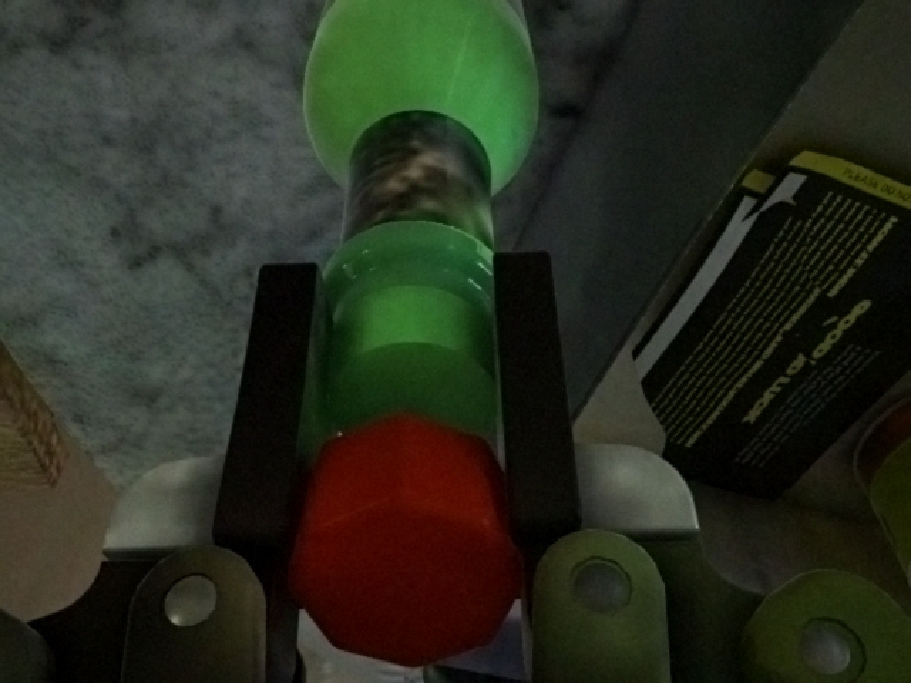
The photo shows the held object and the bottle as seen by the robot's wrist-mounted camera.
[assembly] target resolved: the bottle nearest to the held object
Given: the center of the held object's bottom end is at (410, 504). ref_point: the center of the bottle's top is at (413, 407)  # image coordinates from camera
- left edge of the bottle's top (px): (326, 404)
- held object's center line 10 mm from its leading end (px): (406, 566)
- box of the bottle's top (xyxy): [327, 340, 499, 465]
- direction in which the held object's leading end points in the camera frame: [-0.01, -0.48, 0.88]
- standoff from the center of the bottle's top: 15 mm
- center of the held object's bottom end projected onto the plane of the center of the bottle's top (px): (413, 408)
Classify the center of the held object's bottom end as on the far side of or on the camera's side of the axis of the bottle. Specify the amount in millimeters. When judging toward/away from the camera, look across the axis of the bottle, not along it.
0 mm
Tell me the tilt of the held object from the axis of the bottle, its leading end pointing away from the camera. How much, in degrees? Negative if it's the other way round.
+11.3
